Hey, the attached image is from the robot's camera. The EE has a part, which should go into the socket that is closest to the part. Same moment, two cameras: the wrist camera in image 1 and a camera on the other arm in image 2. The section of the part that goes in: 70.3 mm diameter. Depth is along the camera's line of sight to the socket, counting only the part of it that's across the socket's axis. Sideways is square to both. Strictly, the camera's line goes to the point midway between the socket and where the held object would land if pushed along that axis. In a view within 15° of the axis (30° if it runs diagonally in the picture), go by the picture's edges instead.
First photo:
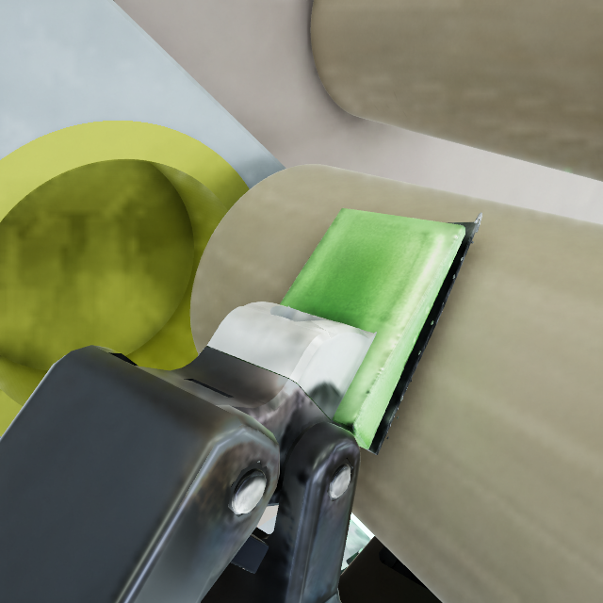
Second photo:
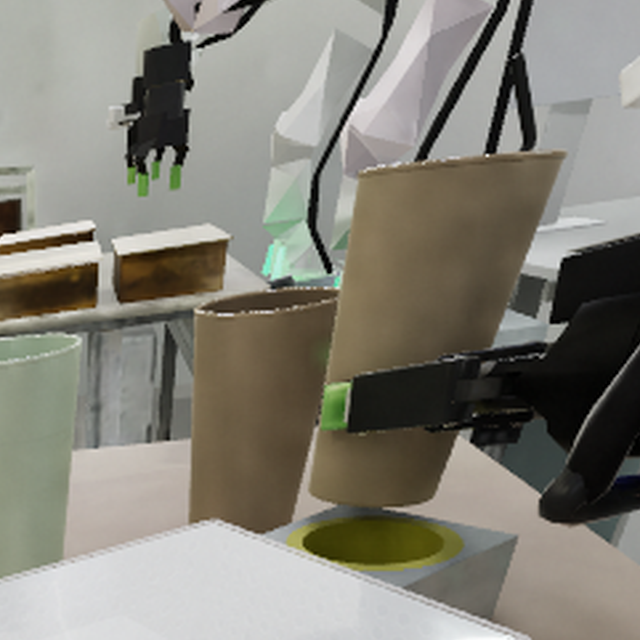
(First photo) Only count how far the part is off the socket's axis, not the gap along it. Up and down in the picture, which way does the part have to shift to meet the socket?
Down

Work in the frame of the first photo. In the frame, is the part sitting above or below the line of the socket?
Above

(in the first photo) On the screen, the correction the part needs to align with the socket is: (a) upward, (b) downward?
(b) downward

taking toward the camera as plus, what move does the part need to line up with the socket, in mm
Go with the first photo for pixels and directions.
+29.9 mm

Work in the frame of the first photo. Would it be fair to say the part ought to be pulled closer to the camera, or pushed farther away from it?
pulled

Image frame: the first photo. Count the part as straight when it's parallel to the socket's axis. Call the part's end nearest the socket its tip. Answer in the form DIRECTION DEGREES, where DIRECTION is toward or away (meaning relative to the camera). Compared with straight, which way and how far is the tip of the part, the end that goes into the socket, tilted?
toward 6
